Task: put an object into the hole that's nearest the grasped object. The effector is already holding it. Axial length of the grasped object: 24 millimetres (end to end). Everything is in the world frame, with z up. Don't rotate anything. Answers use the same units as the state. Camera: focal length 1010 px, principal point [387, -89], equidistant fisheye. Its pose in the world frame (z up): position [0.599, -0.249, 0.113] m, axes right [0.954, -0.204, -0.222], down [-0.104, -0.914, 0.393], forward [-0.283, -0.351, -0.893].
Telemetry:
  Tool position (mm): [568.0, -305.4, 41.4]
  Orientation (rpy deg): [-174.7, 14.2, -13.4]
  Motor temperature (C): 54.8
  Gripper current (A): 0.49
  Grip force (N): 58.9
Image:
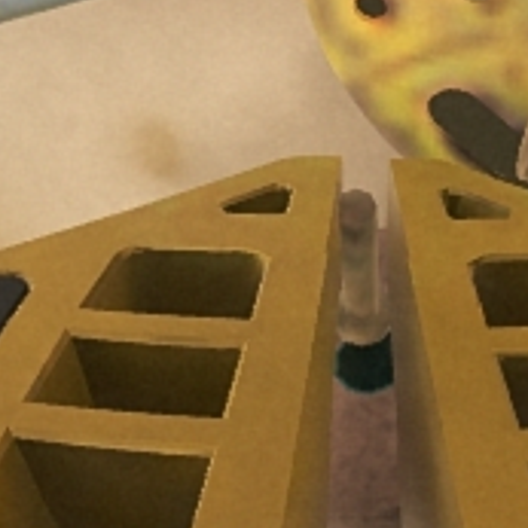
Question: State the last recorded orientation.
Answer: [-174.7, 14.2, -13.4]

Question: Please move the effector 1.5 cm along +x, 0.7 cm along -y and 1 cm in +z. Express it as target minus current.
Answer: [15.0, -7.0, 10.0]
